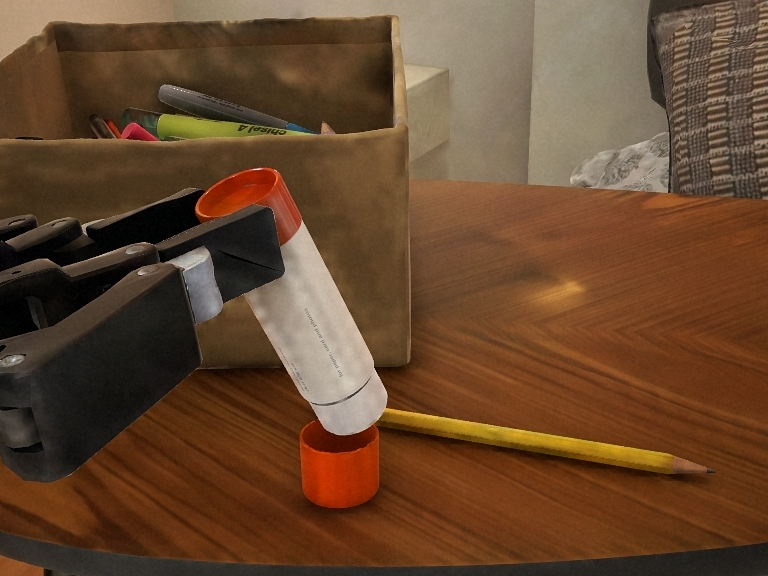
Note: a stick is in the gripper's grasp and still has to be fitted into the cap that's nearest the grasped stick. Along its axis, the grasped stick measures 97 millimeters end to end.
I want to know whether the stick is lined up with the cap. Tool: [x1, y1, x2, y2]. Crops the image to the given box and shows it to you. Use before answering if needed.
[200, 160, 570, 530]
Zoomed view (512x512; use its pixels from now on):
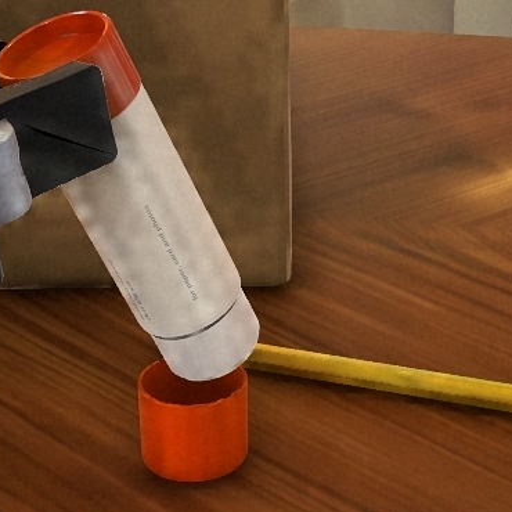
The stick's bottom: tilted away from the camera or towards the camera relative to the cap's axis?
away
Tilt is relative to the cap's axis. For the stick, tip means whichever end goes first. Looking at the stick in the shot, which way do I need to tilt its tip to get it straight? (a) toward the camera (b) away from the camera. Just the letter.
a
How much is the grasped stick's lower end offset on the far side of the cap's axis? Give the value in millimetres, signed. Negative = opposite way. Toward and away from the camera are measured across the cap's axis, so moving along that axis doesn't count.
-1.5
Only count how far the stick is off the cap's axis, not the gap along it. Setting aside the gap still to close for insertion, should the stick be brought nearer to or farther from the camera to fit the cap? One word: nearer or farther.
farther
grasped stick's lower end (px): (217, 350)
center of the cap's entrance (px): (192, 379)
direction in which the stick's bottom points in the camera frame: [0.37, 0.75, 0.54]
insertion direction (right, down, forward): [0.02, 0.91, 0.41]
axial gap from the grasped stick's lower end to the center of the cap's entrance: 8.9 mm
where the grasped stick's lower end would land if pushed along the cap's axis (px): (218, 381)
